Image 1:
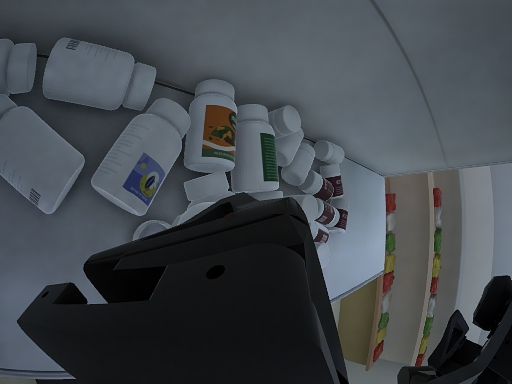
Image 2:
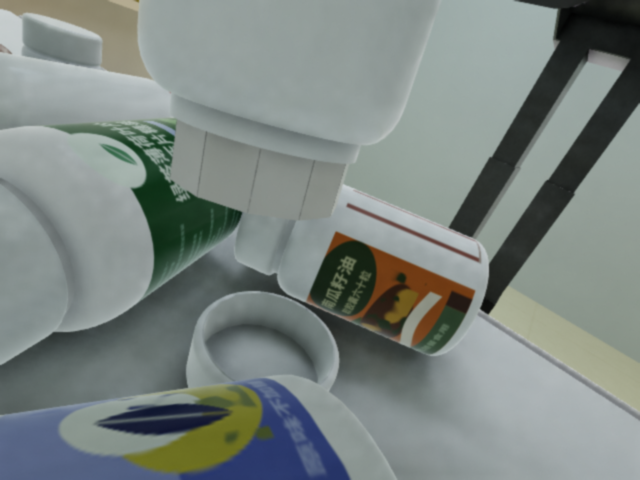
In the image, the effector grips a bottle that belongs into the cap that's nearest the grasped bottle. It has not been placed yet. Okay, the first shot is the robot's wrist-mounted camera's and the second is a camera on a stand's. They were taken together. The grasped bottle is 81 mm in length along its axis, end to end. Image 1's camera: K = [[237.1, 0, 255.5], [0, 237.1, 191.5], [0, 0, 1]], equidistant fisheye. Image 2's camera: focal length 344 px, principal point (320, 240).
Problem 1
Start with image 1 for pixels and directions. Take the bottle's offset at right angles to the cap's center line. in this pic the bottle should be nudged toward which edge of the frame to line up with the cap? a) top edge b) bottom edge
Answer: b
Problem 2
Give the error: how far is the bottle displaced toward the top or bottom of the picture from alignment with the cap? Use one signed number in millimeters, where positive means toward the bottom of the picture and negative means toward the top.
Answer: -13 mm
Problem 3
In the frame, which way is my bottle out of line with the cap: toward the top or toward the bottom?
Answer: top
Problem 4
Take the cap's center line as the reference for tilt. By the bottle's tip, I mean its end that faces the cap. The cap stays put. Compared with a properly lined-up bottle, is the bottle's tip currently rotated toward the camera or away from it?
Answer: The tip is rotated 7° toward the camera.
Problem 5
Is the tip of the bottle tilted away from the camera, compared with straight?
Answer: No
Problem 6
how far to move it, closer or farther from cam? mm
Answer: closer, 7 mm
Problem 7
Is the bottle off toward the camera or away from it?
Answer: away
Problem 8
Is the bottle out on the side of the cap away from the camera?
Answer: Yes
